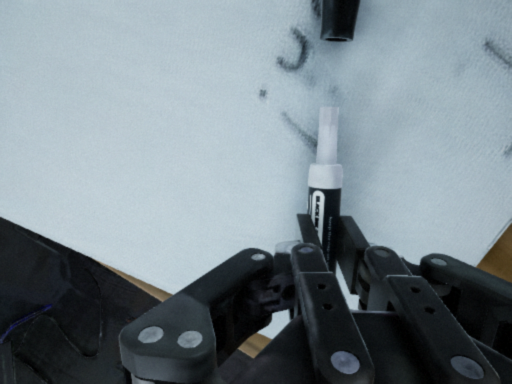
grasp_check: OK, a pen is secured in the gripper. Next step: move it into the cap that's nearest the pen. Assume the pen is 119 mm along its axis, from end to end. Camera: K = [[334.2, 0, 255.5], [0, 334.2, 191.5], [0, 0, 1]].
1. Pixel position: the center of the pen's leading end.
(329, 107)

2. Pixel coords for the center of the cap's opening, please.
(336, 39)

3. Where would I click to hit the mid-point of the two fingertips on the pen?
(322, 233)

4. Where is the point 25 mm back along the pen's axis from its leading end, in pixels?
(326, 159)

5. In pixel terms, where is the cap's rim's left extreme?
(325, 39)

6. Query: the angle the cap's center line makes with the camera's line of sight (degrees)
82

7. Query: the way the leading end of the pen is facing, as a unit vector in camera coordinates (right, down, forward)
[0.02, -0.98, -0.18]

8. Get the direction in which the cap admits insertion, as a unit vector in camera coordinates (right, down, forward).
[0.07, -0.95, -0.30]

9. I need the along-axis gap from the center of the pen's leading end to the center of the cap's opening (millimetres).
30.3

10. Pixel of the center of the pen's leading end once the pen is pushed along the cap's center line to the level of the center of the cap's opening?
(338, 38)

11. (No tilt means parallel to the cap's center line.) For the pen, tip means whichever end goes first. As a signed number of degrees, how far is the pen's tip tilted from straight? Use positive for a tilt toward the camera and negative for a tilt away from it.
-6°

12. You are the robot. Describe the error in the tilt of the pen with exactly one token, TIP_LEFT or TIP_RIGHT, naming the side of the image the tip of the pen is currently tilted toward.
TIP_LEFT

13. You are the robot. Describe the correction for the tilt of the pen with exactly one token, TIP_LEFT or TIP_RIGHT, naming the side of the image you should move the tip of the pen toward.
TIP_RIGHT

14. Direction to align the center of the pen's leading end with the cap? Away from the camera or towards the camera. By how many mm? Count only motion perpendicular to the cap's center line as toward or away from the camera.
Can't tell exactly from this view: somewhere between 1.0 mm towards and 13.0 mm away. I'd look again from closer, or from another side.
